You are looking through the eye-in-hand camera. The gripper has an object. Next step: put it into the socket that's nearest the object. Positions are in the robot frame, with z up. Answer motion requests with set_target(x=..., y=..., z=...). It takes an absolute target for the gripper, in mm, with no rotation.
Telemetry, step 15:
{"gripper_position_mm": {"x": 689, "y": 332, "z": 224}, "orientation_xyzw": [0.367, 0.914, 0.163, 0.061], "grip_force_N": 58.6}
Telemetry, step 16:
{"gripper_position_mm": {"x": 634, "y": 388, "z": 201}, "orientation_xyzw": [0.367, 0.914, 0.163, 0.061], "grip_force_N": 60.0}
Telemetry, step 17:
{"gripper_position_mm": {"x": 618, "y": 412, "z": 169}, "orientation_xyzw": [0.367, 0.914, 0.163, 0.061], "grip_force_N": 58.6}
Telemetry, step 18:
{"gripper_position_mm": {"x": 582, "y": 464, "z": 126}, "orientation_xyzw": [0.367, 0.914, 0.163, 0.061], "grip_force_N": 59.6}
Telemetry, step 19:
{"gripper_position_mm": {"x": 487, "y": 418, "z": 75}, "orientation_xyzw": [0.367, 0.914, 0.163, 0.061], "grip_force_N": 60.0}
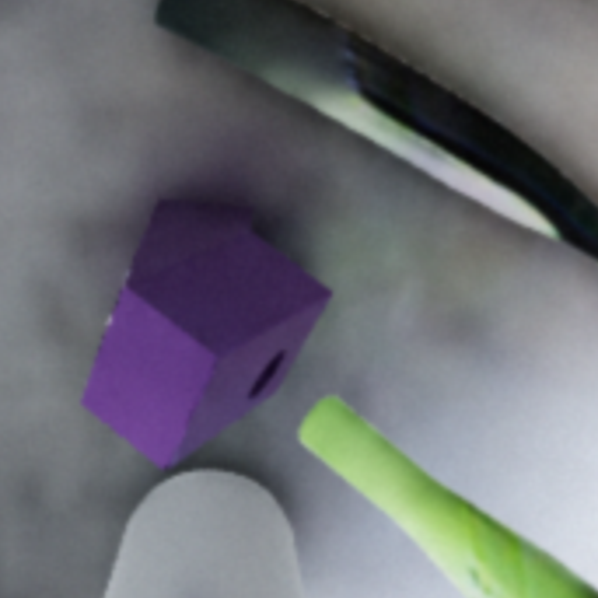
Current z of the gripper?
75
